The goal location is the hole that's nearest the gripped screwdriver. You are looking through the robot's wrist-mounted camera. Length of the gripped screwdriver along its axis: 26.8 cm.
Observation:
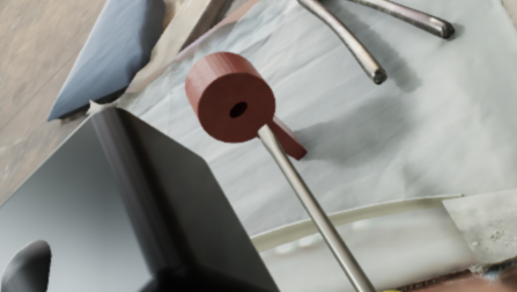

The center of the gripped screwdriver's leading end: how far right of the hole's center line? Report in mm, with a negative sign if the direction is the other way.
5.8
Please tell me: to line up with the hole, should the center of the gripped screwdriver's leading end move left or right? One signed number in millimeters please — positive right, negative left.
-5.8
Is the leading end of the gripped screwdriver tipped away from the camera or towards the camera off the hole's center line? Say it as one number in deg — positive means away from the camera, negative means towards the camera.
1
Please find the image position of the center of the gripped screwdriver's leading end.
[261, 128]
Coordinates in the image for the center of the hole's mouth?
[238, 109]
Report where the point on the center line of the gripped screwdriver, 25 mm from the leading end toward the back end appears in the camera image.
[275, 149]
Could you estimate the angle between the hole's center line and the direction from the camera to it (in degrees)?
31
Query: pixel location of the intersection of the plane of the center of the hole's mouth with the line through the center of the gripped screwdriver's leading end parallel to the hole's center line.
[247, 107]
